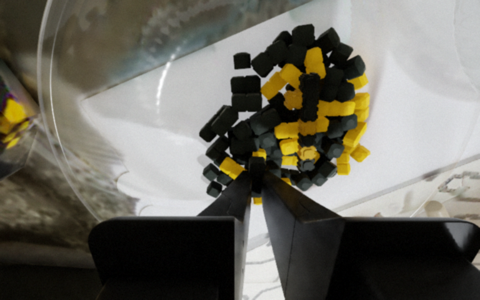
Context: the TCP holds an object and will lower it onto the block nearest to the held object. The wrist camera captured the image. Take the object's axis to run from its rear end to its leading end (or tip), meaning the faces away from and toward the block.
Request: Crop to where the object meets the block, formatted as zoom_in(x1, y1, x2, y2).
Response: zoom_in(200, 120, 300, 220)
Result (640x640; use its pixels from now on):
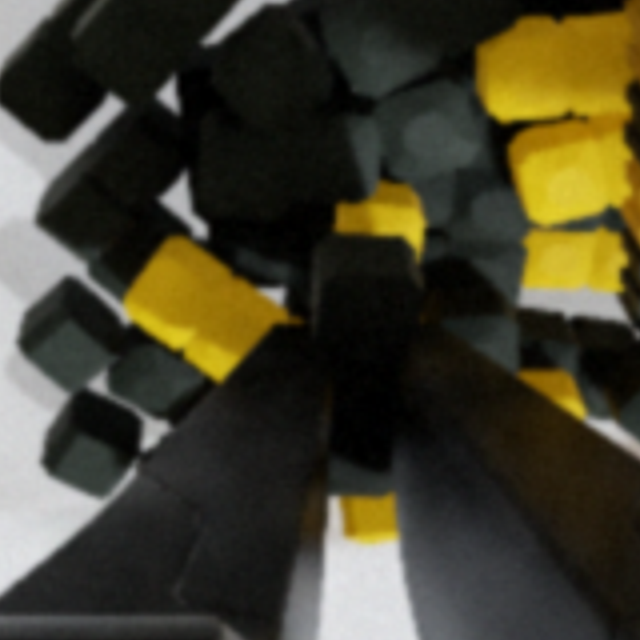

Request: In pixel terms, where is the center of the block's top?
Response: (376, 280)

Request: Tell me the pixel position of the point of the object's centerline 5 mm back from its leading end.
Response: (359, 381)

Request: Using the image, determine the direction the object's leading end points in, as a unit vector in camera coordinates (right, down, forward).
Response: [-0.01, -0.49, 0.87]

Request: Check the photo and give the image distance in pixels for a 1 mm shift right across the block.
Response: 10.9

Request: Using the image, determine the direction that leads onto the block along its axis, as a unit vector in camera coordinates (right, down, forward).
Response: [-0.02, -0.43, 0.90]

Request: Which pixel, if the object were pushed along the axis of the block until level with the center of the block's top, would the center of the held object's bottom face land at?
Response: (348, 306)

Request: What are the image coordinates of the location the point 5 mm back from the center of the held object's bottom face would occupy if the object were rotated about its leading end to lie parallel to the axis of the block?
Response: (360, 378)

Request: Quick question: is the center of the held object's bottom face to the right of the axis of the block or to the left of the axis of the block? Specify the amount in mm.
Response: Left, 3 mm

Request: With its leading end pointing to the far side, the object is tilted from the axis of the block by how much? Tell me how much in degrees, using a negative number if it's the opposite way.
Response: -4

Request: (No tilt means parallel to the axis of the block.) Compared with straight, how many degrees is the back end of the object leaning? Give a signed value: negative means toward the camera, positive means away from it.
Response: +4°

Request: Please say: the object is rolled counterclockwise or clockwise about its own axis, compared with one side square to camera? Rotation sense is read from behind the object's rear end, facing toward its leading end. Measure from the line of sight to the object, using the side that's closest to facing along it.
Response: Clockwise

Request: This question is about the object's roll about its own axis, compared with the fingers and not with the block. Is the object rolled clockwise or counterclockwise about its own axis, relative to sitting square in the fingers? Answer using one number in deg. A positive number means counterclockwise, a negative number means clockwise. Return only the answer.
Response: -2

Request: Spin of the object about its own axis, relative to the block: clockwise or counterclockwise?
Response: Counterclockwise

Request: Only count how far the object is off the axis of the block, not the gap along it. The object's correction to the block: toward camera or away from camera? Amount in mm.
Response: Toward camera, 2 mm.

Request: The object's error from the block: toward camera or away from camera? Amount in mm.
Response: Away from camera, 2 mm.

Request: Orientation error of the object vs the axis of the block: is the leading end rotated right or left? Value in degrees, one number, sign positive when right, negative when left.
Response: 2
